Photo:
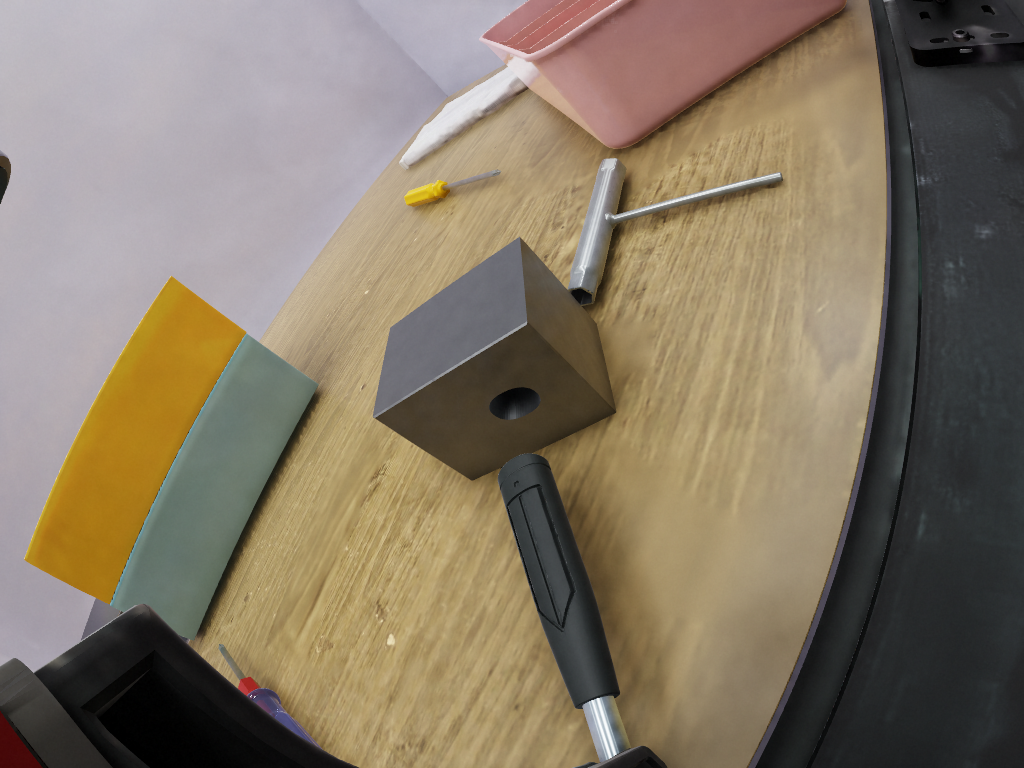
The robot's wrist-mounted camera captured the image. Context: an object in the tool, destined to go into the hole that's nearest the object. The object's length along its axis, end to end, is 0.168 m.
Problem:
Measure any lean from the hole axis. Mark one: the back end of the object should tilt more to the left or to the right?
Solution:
left
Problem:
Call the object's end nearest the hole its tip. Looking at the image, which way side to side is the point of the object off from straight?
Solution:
Left
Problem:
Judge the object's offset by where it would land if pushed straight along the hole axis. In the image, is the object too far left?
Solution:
No
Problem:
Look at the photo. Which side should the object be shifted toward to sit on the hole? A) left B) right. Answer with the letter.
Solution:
A
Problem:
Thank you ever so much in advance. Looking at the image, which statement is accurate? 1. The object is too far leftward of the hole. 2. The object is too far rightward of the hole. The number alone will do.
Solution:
2
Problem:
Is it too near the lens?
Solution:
No
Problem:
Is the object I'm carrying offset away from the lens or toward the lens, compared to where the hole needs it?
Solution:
It's offset away from the lens.
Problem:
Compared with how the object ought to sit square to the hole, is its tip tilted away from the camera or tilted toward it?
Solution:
Away from the camera
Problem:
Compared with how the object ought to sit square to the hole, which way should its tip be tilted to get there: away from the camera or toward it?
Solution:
Toward it
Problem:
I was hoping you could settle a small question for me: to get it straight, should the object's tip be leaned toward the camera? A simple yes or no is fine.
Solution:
Yes
